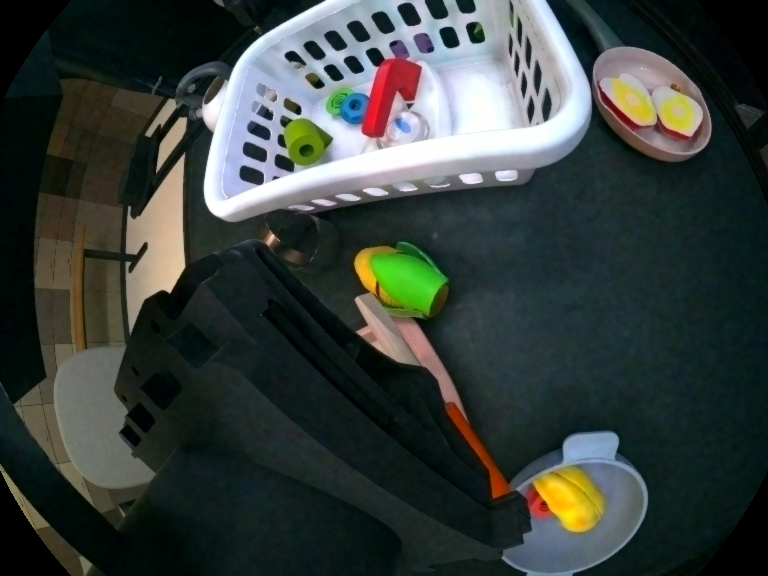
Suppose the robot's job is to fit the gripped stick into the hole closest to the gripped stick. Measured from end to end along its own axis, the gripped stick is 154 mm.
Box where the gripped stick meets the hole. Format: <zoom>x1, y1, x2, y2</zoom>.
<zoom>130, 50, 510, 430</zoom>
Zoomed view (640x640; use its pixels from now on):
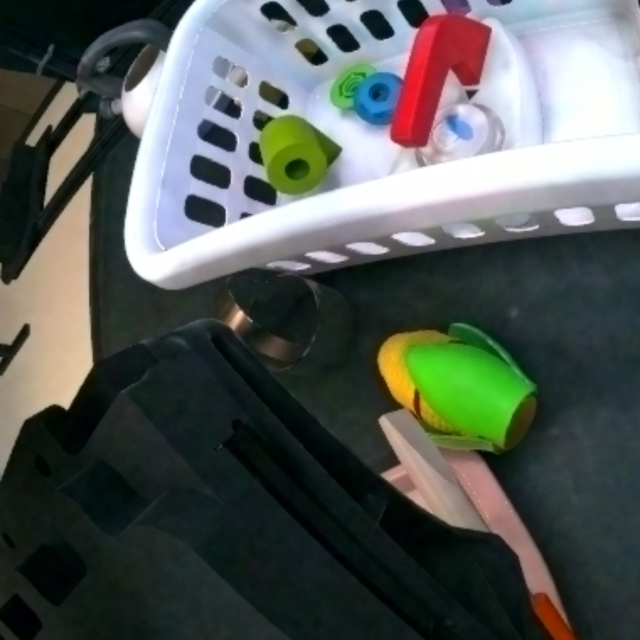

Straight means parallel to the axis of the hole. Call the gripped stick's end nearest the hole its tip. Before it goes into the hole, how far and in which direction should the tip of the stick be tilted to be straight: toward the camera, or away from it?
18.1° away from the camera

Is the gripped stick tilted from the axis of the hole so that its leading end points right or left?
Left

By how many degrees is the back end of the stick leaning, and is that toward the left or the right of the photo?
10.1°, toward the right.

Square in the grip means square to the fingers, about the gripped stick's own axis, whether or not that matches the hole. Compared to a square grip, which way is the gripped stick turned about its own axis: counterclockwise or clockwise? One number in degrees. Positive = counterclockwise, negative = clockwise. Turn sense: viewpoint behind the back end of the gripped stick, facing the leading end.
13.3

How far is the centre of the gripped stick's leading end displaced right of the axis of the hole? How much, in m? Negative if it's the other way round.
0.0003

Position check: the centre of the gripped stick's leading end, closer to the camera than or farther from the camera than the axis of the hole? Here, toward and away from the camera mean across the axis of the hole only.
Farther

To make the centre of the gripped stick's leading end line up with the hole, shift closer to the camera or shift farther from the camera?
Closer
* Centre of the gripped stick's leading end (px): (392, 413)
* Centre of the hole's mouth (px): (297, 169)
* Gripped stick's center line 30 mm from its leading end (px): (442, 491)
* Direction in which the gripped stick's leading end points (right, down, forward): [-0.54, -0.83, 0.18]
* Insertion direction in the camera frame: [-0.36, -0.80, 0.49]
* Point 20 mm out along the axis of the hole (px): (304, 187)
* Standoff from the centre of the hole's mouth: 0.1565 m
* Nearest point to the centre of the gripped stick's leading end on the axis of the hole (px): (390, 410)
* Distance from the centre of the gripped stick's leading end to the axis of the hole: 0.0020 m
